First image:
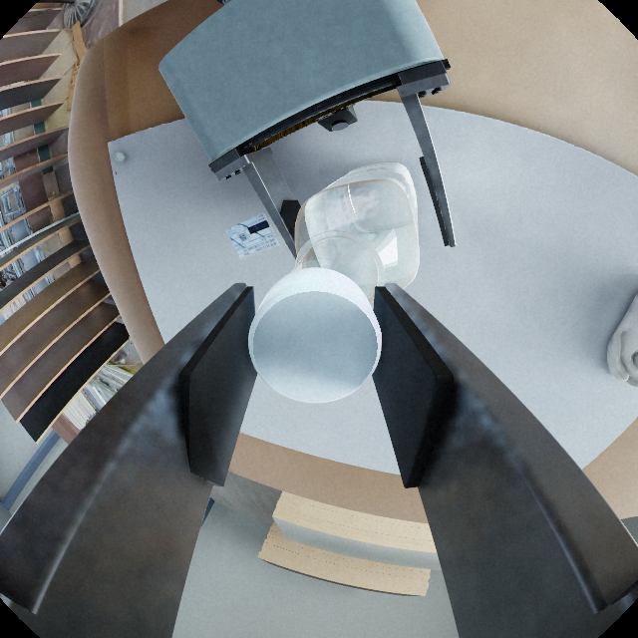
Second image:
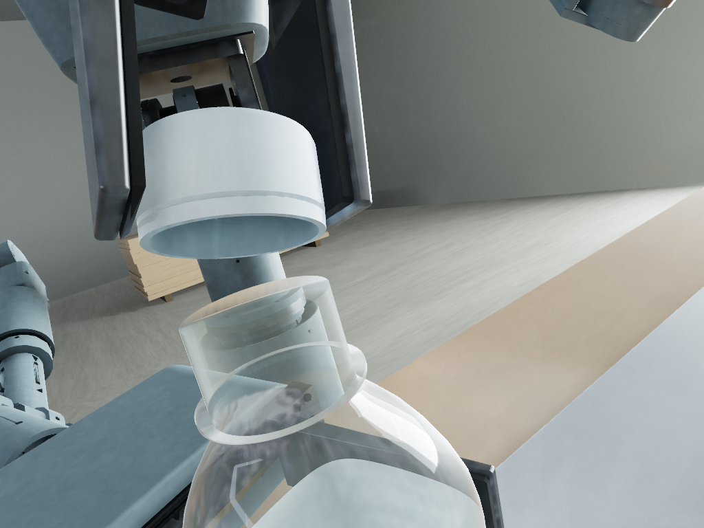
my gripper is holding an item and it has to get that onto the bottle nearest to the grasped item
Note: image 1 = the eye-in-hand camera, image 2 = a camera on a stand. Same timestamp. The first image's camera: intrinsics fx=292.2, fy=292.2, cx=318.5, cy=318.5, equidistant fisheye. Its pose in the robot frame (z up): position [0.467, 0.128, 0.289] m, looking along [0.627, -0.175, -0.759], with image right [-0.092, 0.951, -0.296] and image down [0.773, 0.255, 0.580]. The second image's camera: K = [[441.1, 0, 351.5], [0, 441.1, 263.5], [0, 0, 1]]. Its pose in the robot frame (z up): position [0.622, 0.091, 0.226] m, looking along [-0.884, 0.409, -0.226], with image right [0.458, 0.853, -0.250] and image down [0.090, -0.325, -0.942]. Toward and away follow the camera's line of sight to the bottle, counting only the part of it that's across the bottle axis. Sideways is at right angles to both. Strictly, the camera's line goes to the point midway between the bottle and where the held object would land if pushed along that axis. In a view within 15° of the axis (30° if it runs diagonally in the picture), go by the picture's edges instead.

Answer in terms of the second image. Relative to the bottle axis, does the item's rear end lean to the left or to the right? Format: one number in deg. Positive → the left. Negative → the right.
-12
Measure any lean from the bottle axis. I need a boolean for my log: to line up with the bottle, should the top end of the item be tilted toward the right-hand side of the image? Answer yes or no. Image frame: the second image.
no
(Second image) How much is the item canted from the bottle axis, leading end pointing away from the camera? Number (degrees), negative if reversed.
-20
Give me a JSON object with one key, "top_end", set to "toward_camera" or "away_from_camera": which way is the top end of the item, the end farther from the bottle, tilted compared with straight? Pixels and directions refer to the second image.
{"top_end": "away_from_camera"}
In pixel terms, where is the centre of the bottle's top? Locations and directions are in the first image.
x=326, y=299
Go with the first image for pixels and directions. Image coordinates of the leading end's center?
x=315, y=322
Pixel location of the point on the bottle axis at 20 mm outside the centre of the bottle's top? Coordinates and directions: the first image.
x=308, y=332
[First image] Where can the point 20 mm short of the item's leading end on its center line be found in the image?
x=315, y=351
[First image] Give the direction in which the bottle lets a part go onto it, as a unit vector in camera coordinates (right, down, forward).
[0.30, -0.58, 0.76]
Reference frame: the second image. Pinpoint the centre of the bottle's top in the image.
x=256, y=302
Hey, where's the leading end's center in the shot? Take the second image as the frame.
x=238, y=239
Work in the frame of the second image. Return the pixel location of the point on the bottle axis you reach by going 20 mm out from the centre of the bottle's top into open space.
x=227, y=212
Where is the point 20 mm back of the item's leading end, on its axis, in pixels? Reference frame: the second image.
x=228, y=150
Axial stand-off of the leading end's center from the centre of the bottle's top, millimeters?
14.1 mm
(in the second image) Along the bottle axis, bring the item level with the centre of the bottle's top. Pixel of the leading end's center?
x=258, y=301
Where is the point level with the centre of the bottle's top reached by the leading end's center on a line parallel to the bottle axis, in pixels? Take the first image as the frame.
x=327, y=300
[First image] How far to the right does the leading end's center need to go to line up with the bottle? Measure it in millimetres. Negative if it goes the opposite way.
-0.4
